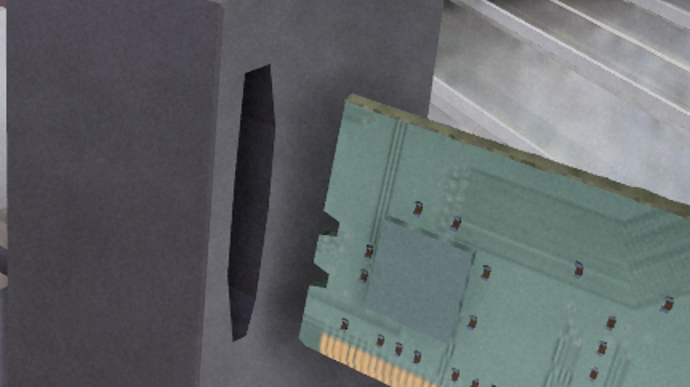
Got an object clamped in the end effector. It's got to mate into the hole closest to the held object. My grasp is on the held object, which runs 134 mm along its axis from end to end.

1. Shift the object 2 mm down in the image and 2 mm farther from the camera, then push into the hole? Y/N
No. That move goes the wrong way. Swing the object's rear end 11° closer to the camera, pivoting on its leading end. Shift the object 2 mm down in the image and 2 mm closer to the camera. Then push it straight in.
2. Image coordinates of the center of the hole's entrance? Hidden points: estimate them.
[250, 209]
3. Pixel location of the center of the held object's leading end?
[321, 224]
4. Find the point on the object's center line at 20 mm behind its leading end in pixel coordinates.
[503, 298]
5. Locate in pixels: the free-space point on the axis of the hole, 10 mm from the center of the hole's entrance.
[324, 240]
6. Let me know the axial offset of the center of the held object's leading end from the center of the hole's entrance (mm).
7
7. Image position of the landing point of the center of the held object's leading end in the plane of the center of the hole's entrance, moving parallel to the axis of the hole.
[268, 201]
